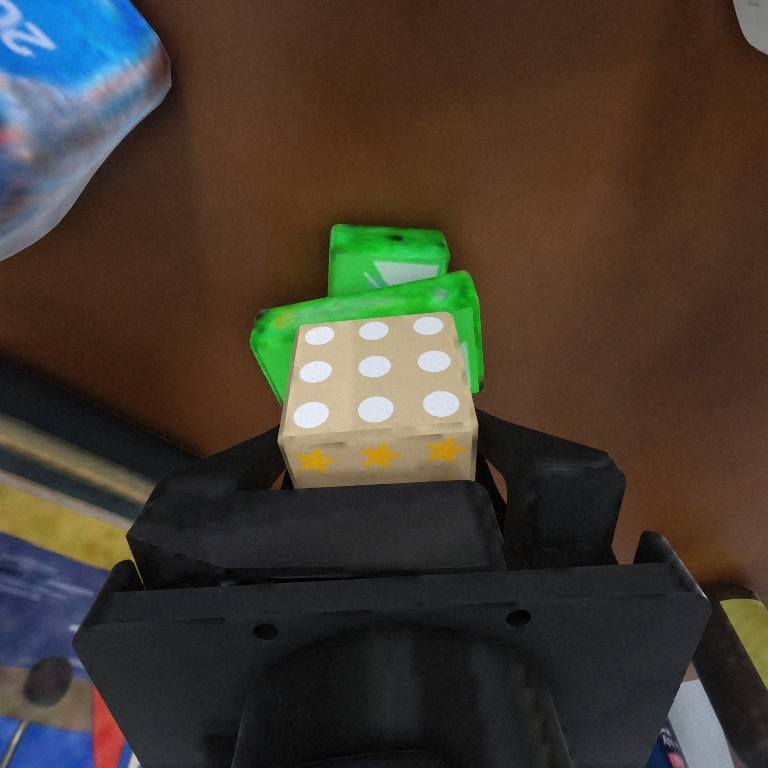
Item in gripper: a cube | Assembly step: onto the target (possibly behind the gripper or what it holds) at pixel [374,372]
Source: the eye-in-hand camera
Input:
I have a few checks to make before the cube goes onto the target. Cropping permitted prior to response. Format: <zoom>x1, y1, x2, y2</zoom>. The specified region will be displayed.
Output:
<zoom>200, 180, 600, 580</zoom>
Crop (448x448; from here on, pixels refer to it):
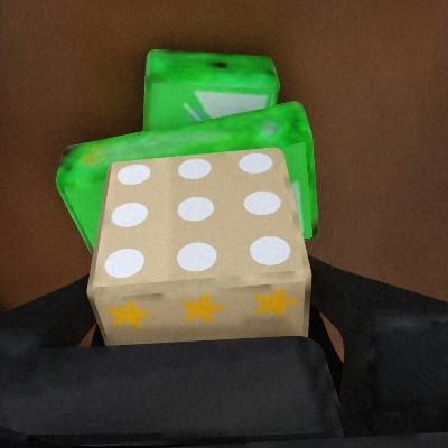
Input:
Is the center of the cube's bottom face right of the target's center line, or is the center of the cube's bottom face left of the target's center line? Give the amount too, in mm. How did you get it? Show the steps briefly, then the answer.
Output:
Leading end at (202, 216), target at (195, 215)
Gap along the axis ≈ 4.9 mm
Pushed straight on, it lands at (201, 207)
Its miss has a component of 6.6 px right
Scale that way ≈ 2.9 px/mm
Offset = 6.6 / 2.9 = 2.3 mm
=> right, 2.3 mm
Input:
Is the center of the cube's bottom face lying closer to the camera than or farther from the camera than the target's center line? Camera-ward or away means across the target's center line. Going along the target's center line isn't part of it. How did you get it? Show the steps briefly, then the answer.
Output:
Leading end at (202, 216), target at (195, 215)
Gap along the axis ≈ 4.9 mm
Pushed straight on, it lands at (201, 207)
Its miss has a component of 8.0 px closer to the camera
Scale that way ≈ 2.18 px/mm
Offset = 8.0 / 2.18 = 3.7 mm
=> closer
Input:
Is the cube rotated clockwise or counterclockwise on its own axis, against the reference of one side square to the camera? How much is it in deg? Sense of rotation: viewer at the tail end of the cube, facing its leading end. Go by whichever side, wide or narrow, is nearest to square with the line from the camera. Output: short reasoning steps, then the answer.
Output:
Across its leading end, its midline runs from (124, 223) to (280, 209)
Square to the camera, that would run from (124, 219) to (280, 213)
So it's rolled about 4° counterclockwise
=> counterclockwise, 4°
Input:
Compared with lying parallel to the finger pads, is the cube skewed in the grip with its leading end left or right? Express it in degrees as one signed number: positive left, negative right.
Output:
0
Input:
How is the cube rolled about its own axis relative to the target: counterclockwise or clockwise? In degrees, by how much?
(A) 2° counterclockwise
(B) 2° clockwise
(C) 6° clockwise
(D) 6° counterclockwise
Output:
C
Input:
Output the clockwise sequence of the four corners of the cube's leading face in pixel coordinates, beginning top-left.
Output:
(108, 160), (281, 144), (280, 263), (138, 275)
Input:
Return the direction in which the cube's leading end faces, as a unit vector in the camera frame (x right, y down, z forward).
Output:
[-0.03, -0.68, 0.73]
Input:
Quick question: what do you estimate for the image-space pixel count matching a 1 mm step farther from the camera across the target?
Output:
2.1
